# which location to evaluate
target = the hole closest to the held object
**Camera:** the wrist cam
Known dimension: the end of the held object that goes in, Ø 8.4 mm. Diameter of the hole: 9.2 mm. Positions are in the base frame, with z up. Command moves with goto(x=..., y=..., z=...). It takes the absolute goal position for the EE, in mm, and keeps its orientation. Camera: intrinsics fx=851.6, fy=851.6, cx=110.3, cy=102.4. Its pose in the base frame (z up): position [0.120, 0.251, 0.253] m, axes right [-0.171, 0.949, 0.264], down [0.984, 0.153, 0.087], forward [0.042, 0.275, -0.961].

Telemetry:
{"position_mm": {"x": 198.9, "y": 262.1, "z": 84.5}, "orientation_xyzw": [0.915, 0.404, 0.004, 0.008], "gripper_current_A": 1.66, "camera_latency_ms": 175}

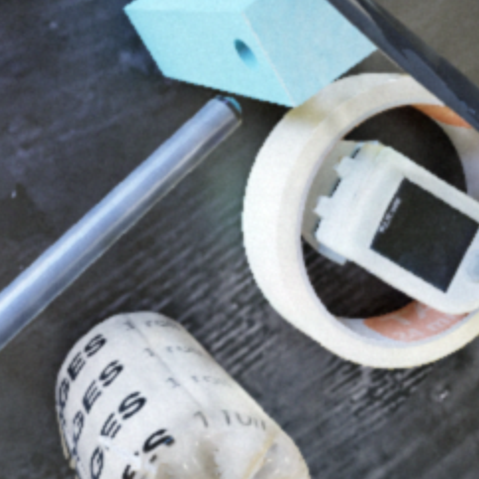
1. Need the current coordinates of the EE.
{"x": 198.9, "y": 262.1, "z": 84.5}
